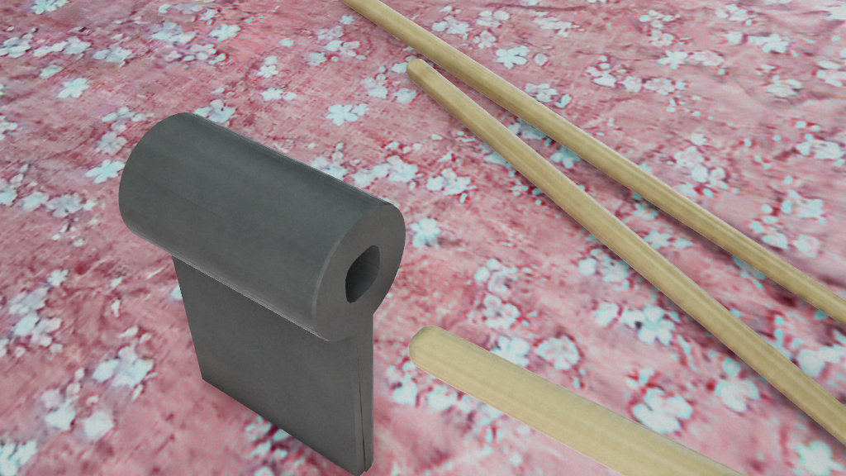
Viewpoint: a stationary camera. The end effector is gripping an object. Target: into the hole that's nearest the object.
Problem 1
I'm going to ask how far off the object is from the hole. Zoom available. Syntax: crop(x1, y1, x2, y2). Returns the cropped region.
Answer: crop(160, 46, 590, 476)
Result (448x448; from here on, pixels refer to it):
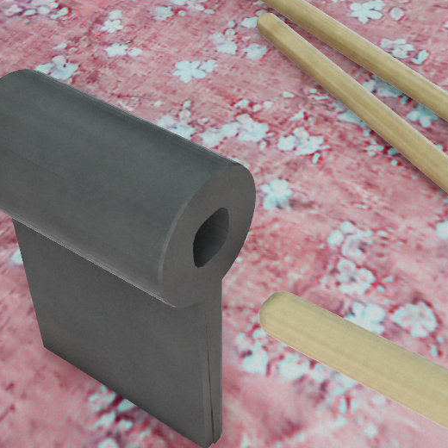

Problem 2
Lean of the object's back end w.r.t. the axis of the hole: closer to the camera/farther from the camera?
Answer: Closer

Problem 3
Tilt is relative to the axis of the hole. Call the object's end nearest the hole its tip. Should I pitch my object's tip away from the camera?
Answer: No.

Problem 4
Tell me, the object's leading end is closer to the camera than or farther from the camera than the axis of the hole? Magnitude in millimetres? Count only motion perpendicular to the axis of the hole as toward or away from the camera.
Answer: Closer, 3.9 mm

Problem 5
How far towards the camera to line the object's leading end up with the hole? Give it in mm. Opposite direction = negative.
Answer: -3.9

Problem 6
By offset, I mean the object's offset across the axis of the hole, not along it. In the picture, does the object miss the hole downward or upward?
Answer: It misses downward in the picture.

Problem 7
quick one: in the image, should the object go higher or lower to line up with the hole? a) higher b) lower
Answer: a
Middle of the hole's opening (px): (211, 237)
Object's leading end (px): (266, 307)
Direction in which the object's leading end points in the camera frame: [-0.78, -0.33, 0.53]
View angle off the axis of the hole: 64°

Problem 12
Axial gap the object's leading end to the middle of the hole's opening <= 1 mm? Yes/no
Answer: No
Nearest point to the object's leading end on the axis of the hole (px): (291, 277)
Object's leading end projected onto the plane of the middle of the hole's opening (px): (185, 264)
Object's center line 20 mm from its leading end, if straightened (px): (374, 364)
